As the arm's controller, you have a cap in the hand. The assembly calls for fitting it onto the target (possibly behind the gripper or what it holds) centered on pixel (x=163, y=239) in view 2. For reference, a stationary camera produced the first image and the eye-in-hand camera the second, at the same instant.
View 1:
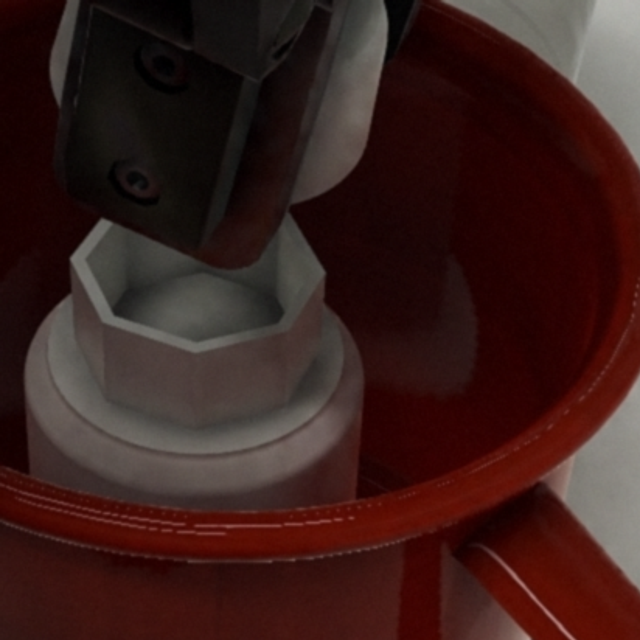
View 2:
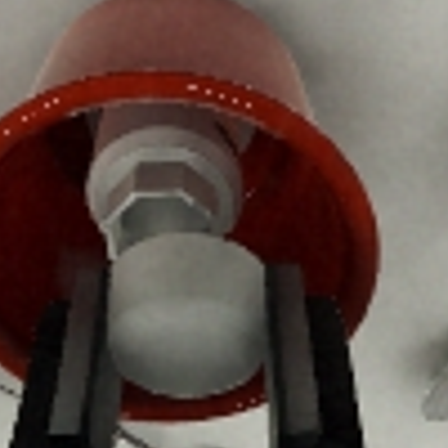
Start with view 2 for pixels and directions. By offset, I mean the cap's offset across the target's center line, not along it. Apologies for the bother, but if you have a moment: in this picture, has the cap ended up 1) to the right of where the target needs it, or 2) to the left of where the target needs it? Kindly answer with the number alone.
1
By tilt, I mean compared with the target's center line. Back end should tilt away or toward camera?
toward
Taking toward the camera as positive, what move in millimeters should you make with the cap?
-1.9 mm
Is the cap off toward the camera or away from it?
toward
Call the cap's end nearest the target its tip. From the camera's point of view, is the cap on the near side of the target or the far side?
The near side.
